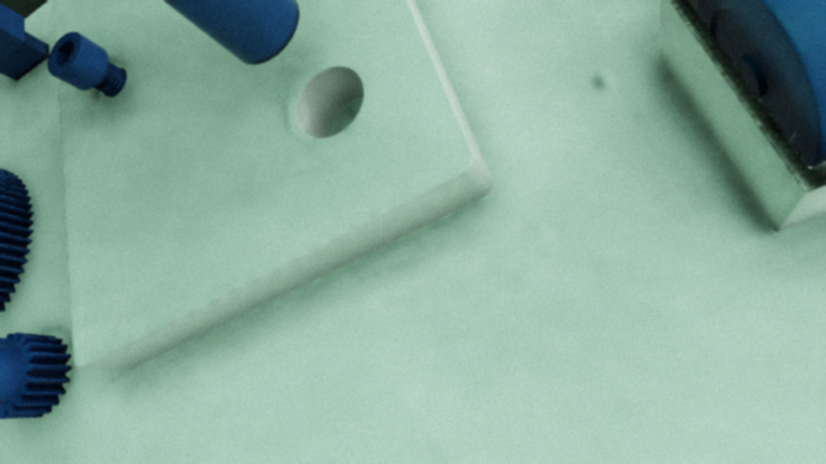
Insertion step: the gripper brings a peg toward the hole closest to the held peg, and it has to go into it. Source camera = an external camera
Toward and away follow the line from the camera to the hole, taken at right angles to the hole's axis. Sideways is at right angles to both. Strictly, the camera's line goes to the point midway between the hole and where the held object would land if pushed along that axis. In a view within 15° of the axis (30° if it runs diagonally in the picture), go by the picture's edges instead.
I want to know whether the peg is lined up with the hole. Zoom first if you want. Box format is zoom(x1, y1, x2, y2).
zoom(180, 0, 400, 220)
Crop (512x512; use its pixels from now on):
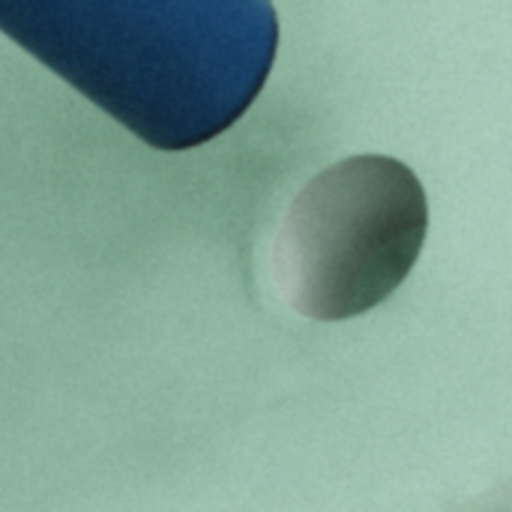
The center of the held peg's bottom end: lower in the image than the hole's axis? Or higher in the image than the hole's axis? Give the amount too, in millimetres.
2.5 mm higher
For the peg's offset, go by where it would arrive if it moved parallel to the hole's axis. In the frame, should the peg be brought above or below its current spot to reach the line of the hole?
Below
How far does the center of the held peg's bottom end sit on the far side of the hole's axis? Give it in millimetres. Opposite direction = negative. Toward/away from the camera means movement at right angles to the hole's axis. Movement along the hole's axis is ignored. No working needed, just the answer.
8.0
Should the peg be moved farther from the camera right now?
No
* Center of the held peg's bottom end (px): (203, 67)
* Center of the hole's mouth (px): (346, 235)
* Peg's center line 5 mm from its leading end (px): (162, 30)
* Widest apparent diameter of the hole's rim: 181 px
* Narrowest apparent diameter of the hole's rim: 135 px
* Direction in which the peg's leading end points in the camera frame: [0.41, 0.26, 0.87]
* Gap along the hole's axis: 17.2 mm
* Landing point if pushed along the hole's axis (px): (317, 173)
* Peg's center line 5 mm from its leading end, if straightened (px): (163, 30)
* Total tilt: 1.0°
